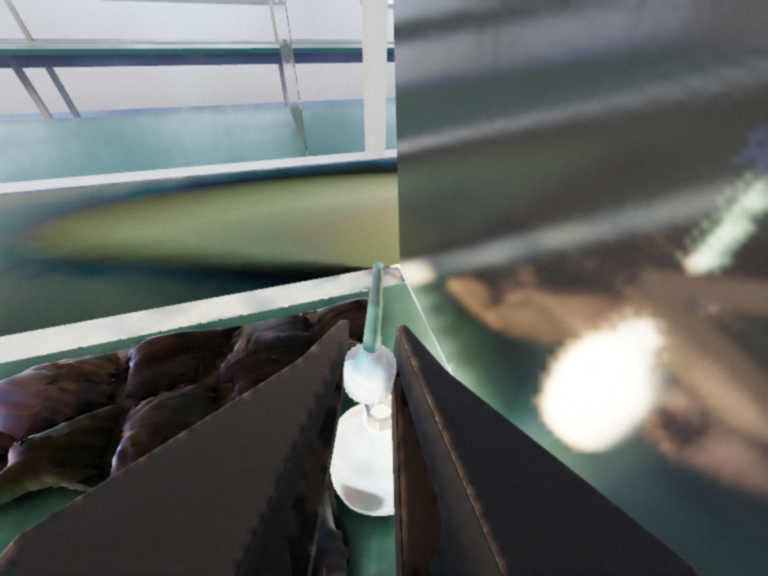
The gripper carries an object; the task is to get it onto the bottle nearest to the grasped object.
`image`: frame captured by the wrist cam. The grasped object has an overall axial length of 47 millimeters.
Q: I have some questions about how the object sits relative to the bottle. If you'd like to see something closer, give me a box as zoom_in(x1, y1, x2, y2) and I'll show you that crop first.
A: zoom_in(260, 300, 440, 480)
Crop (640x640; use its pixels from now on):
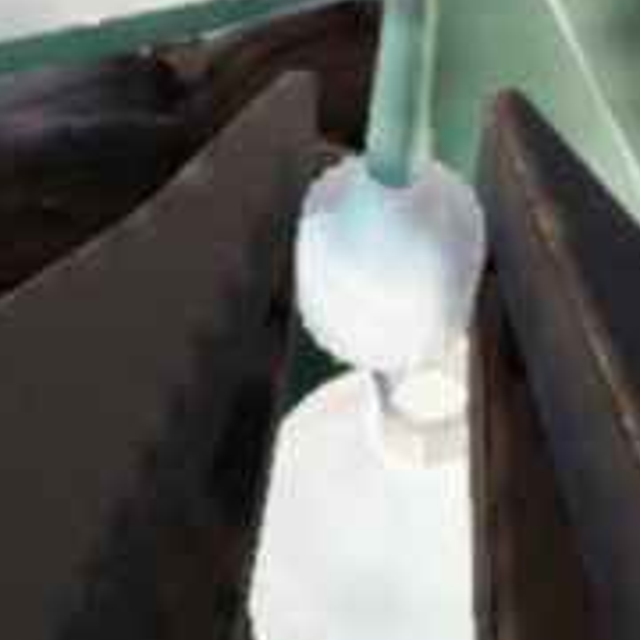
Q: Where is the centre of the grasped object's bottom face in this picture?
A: [386, 287]
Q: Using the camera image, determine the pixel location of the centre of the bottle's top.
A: [431, 377]
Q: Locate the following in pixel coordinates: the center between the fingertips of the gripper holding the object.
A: [398, 134]
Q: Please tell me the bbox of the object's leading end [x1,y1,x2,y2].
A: [294, 210, 477, 375]
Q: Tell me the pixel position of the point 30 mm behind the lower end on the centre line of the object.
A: [405, 61]
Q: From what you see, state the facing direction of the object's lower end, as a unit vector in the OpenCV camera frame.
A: [-0.08, 0.74, 0.67]
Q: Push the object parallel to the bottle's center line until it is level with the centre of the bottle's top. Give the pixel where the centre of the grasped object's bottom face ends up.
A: [390, 398]
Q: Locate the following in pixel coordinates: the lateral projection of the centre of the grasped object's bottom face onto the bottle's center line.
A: [433, 265]
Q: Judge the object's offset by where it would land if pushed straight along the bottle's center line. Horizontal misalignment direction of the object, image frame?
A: left
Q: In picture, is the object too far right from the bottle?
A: No
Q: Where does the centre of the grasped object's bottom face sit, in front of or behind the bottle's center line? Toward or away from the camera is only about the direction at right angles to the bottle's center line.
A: In front
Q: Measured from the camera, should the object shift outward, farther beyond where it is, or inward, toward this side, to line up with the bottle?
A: Outward
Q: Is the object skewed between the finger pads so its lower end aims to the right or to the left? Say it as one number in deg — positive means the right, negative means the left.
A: +1
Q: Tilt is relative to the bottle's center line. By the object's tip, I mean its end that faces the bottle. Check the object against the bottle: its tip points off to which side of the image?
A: Left
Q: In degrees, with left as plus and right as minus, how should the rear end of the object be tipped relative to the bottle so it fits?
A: +4°
